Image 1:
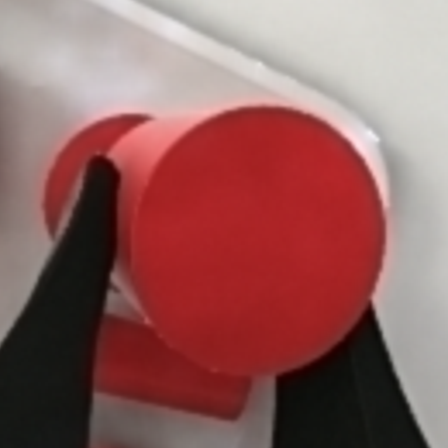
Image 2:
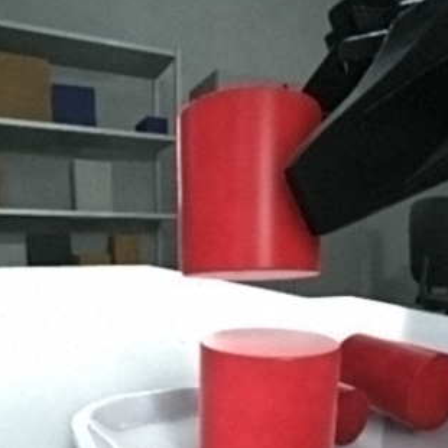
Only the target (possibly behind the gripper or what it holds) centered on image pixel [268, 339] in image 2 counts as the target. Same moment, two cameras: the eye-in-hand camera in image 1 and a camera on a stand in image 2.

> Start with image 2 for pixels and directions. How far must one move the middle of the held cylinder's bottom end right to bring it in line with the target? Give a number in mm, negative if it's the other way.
7.0

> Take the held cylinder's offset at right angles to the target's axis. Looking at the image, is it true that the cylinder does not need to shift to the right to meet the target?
No

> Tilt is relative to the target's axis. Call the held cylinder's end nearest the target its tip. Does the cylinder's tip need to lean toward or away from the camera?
It needs to lean away from the camera.

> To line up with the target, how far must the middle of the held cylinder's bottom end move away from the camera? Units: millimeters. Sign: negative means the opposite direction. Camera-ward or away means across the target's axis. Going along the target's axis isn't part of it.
-7.6

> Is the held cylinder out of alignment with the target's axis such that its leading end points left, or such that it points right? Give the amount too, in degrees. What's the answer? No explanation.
2° right
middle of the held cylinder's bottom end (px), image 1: (187, 214)
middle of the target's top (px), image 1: (135, 204)
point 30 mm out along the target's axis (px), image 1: (147, 204)
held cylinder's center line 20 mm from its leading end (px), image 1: (213, 224)
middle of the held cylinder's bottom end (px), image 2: (249, 276)
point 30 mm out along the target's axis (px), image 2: (272, 243)
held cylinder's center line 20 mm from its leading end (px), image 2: (249, 213)
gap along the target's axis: 19.6 mm
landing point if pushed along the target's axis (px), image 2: (247, 334)
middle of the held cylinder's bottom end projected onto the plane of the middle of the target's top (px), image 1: (175, 213)

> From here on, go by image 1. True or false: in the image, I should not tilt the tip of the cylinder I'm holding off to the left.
True

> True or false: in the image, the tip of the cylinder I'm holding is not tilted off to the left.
False
